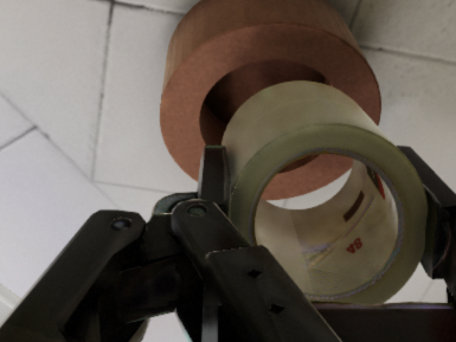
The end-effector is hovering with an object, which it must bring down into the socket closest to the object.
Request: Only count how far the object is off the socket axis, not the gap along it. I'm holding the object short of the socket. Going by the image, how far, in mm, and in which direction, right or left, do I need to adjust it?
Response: 7.5 mm, left
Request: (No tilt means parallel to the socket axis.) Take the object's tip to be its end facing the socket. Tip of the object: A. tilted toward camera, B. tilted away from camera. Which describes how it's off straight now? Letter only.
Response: B
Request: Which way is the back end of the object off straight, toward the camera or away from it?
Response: Toward the camera, by 20°.
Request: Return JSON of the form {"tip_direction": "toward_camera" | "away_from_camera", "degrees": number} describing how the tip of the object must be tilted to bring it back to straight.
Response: {"tip_direction": "toward_camera", "degrees": 20}
